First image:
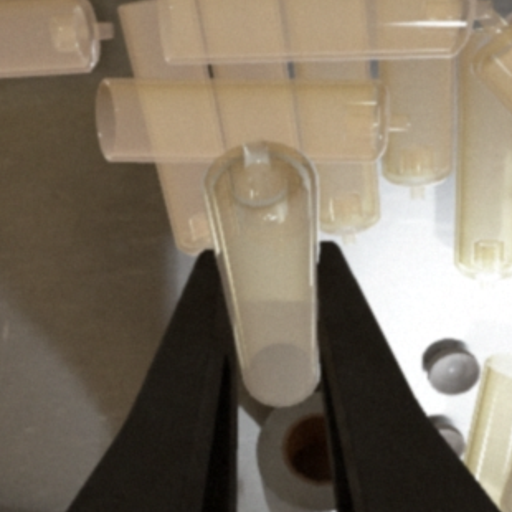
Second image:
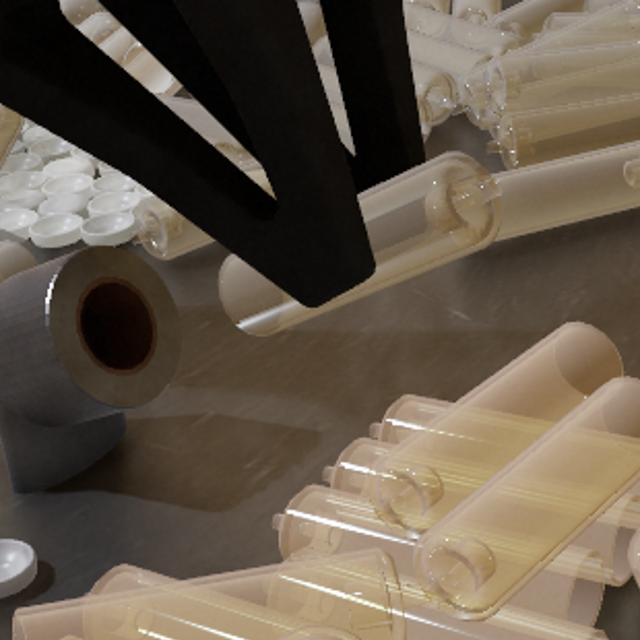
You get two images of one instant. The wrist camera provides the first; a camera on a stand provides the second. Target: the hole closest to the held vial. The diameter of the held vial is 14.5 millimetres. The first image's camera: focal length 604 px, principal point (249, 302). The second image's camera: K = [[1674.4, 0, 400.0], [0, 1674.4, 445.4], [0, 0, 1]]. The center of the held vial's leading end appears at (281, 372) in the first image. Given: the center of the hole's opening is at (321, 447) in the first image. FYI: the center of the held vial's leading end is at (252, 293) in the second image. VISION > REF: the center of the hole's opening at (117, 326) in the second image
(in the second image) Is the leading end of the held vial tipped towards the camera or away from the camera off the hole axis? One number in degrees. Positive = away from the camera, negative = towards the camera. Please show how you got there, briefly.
If it were straight, the held vial would be seen about 44° from end-on
It's seen about 43° from end-on
Its back end leans 44 - 43 = 1° towards the camera, so its leading end points away from the camera
=> 1

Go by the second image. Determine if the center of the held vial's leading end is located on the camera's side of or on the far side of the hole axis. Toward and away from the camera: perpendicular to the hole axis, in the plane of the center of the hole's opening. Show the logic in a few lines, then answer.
The second image: leading end at (252, 293), hole at (117, 326)
The first image: leading end at (281, 372), hole at (321, 447)
Let g be the gap along the axis, d the offset away from the second image's camera, and s the offset downward in the second image
s ≈ 1.8 mm
In the second image it looks 22.1 mm out along the axis: 0.64 g + 0.77 d = 22.1
In the first image it looks -7.0 mm across the axis (right is positive): -0.99 d + 0.14 s = -7.0
Solving: g = 25.7 mm, d = 7.3 mm
=> far side
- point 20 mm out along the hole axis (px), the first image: (319, 400)
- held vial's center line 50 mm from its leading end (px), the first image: (257, 170)
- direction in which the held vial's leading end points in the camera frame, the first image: [0.10, 0.57, 0.81]
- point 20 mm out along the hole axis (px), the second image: (193, 301)
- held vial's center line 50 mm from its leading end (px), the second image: (475, 196)
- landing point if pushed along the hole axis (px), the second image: (152, 325)
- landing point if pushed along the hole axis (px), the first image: (288, 436)
